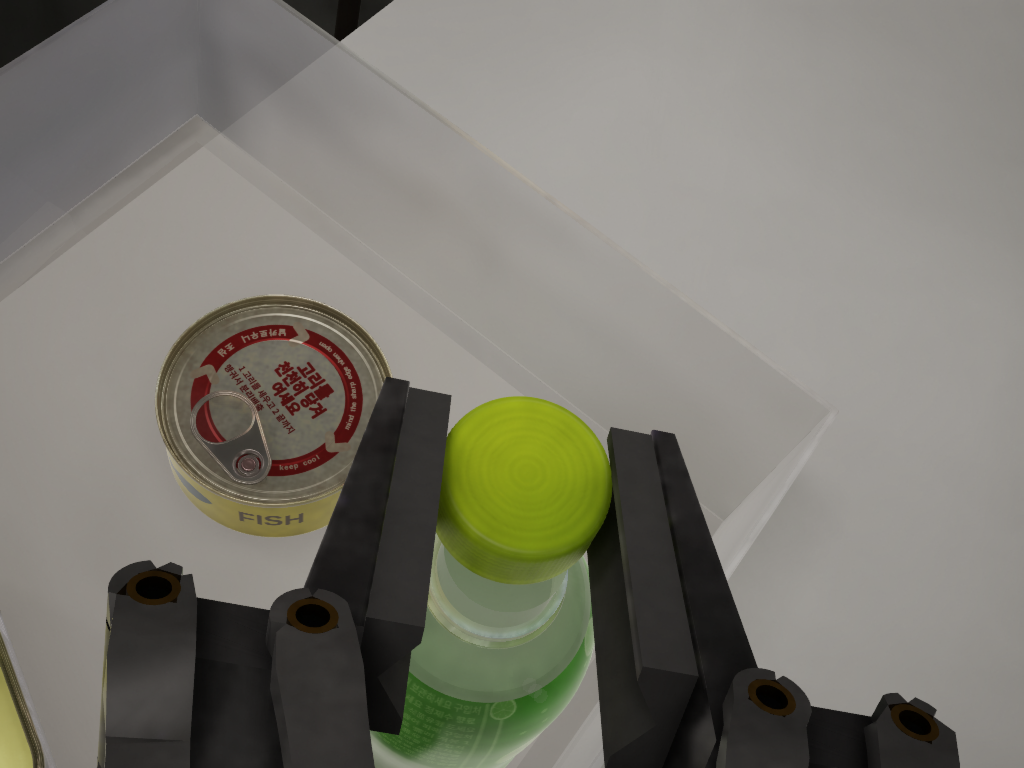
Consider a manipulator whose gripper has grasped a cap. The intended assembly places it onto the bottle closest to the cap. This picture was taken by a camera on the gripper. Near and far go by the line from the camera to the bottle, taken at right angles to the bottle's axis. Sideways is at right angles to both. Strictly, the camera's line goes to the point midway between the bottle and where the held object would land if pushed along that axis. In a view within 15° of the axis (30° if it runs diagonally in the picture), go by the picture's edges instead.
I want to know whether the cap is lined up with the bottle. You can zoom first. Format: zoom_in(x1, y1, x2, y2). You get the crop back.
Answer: zoom_in(330, 360, 630, 660)
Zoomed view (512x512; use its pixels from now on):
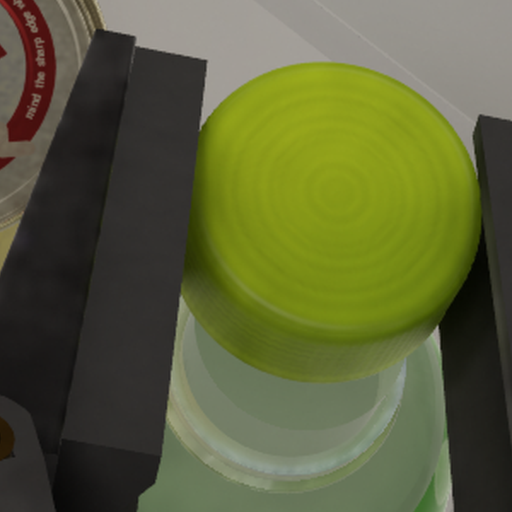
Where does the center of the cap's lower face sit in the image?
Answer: (314, 240)
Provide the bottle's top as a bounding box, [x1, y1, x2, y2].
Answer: [194, 222, 408, 429]
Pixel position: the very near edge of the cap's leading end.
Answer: (249, 366)
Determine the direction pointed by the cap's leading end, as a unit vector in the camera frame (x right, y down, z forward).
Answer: [-0.17, 0.45, 0.88]
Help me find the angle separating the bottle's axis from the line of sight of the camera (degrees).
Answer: 21°
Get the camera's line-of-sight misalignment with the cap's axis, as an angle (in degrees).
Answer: 23°
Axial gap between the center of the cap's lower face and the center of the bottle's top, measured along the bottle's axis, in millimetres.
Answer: 31.1 mm
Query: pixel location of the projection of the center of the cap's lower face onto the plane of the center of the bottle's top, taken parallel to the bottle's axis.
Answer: (268, 334)
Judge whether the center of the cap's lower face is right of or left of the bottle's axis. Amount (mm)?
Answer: left, 3.0 mm
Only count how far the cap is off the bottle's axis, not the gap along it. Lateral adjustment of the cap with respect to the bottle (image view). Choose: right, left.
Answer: Right
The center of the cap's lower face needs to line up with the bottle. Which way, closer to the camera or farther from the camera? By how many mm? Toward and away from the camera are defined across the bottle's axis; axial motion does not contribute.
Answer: farther, 3.1 mm
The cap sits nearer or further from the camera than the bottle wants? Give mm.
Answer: Nearer, 3.1 mm.
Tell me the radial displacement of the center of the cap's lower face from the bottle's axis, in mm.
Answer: 4.3 mm
